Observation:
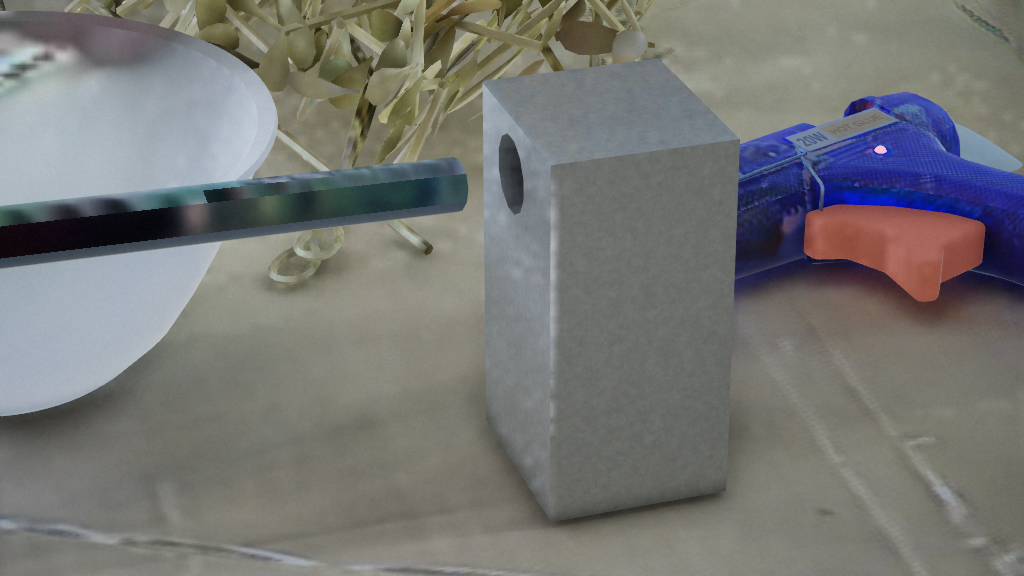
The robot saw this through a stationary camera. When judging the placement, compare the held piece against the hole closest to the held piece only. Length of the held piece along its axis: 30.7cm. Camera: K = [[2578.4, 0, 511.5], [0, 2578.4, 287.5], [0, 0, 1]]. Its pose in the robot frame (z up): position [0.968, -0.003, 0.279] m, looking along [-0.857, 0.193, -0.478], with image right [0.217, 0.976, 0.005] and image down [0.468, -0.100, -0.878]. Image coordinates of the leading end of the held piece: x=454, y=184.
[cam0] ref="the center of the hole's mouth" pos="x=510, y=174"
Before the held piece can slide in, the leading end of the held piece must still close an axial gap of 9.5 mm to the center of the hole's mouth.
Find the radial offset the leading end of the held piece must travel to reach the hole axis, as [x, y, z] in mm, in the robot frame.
[4.1, 0.4, 2.7]
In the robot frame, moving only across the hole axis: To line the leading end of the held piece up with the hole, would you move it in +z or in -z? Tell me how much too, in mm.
+z, 3 mm
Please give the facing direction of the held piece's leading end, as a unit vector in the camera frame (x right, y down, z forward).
[0.87, -0.12, 0.48]
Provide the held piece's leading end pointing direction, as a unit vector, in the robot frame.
[-0.28, 0.95, -0.12]
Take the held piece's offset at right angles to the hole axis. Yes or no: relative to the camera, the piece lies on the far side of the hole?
Yes
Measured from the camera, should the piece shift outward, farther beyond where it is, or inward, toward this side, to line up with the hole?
Inward
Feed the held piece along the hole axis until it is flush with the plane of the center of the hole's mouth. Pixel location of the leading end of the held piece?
x=504, y=177
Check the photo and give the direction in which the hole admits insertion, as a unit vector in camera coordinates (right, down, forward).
[0.95, -0.14, 0.27]
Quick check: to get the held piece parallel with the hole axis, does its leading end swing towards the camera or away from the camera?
Towards
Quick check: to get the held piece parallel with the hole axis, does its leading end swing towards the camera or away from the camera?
Towards
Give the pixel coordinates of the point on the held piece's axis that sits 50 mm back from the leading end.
x=204, y=213
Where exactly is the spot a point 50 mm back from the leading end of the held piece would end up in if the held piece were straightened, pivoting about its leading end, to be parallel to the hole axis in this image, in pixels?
x=188, y=221
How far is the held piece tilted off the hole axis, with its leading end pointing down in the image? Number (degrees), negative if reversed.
1
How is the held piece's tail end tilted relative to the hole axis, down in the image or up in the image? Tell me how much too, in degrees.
Up, 1 degree
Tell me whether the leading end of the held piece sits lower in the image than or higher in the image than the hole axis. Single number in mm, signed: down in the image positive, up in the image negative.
1
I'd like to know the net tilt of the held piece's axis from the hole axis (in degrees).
13 degrees
